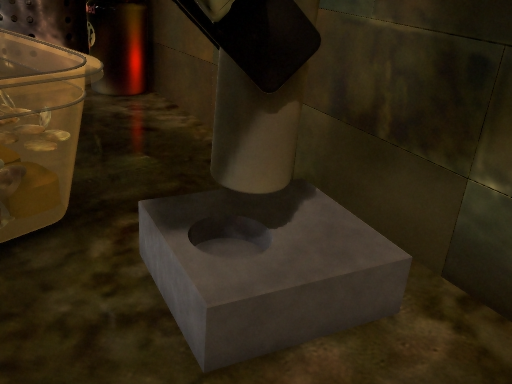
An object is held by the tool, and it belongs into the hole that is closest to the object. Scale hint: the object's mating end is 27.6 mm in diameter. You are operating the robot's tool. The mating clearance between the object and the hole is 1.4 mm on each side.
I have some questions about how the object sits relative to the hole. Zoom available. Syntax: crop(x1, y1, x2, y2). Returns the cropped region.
crop(140, 10, 410, 280)
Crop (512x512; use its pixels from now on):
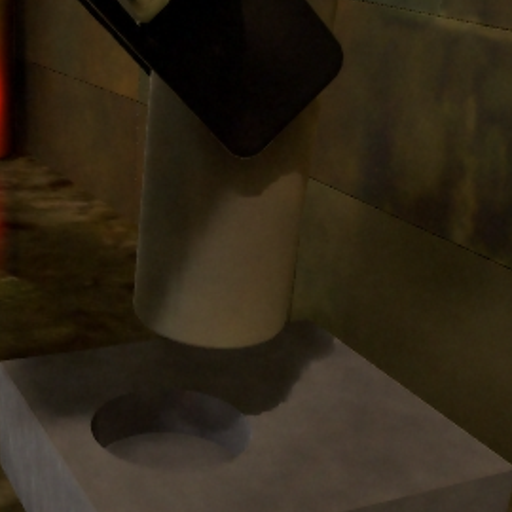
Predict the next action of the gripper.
Tilt the object's back end 4.4 deg farther from the camera, pivoting on its leading end. Shift the object 5.3 mm left and 2.7 mm closer to the camera. Then guide it straight in.
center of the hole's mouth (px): [172, 426]
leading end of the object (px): [209, 312]
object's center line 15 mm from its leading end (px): [218, 235]
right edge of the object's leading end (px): [285, 320]
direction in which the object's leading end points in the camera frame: [-0.11, 0.87, 0.48]
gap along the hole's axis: 22.4 mm
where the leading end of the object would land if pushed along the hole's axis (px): [200, 421]
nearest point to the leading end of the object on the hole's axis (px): [179, 316]
